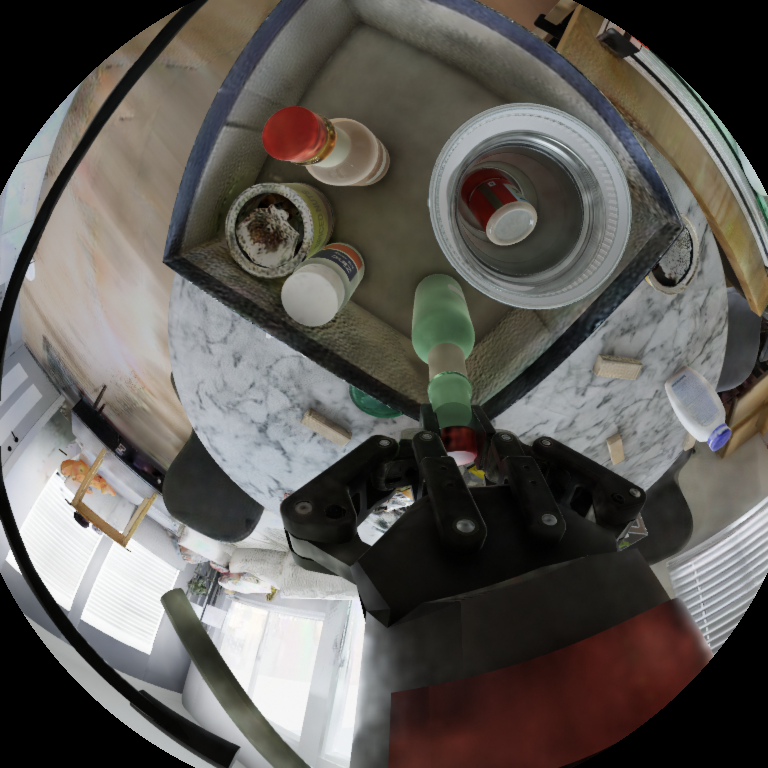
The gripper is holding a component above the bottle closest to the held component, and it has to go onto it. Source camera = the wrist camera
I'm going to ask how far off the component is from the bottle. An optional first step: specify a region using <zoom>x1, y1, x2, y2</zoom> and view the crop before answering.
<zoom>410, 390, 510, 490</zoom>
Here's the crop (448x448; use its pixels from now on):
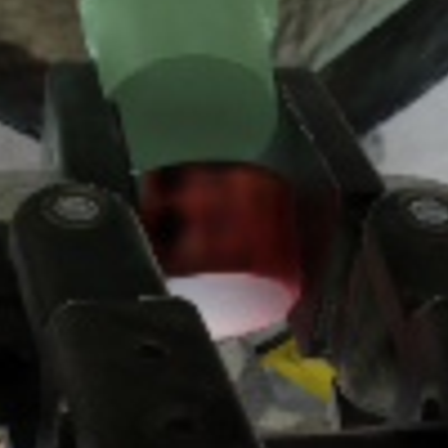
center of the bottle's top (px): (188, 123)
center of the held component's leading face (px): (194, 205)
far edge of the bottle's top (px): (192, 185)
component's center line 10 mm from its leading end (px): (201, 282)
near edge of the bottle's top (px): (182, 55)
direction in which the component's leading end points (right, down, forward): [0.03, -0.80, 0.59]
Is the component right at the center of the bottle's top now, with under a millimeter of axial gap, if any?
no
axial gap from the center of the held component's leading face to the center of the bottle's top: 7.4 mm
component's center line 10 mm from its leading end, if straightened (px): (198, 270)
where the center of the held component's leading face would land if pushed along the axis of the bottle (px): (191, 160)
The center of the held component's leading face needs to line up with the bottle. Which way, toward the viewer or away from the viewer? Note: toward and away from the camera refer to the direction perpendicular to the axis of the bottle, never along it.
toward
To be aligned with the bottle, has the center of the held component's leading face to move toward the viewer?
yes
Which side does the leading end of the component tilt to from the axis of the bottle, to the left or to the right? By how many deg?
left, 2 degrees
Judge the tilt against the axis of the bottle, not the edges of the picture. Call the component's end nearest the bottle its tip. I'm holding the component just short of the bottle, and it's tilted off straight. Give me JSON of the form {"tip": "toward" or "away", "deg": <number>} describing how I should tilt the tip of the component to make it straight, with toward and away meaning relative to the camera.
{"tip": "away", "deg": 16}
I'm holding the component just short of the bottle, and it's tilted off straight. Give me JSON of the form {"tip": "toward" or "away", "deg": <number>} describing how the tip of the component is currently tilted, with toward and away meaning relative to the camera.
{"tip": "toward", "deg": 16}
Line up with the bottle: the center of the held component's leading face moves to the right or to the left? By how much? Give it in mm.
0.0 mm
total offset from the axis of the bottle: 6.4 mm
